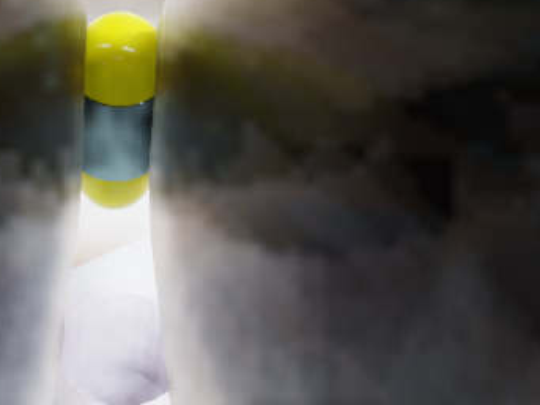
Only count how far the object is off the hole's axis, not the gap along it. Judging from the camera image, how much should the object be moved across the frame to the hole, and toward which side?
2 mm toward the right
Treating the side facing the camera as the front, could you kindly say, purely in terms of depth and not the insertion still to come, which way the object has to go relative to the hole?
Toward the front
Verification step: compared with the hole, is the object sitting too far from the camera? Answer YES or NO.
YES
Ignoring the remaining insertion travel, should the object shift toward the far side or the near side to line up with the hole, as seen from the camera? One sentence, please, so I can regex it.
It should shift toward the near side.
